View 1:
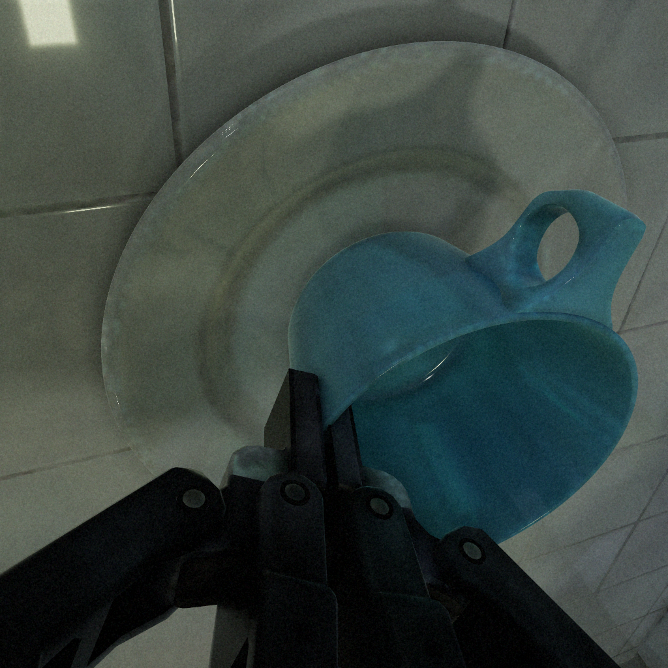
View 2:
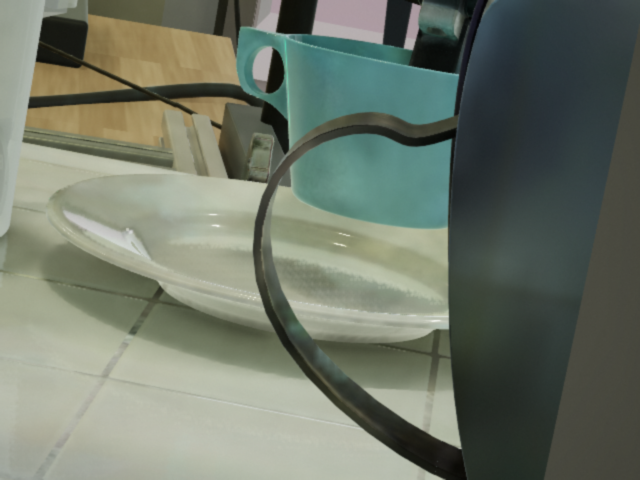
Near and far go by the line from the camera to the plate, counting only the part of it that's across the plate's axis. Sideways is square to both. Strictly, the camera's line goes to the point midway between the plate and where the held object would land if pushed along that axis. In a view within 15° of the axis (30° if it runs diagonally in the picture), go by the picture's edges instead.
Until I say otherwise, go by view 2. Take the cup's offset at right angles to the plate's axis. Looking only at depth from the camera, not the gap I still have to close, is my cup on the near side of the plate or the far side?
It's on the far side.
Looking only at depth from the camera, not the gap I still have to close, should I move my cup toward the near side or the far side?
Toward the near side.
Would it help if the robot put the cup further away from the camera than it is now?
No
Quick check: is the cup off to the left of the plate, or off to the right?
It's off to the right.
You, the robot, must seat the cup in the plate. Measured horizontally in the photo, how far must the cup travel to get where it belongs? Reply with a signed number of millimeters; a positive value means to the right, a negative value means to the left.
-22.6 mm
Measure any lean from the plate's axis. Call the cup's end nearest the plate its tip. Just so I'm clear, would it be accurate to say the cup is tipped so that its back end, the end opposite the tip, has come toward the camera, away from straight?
No
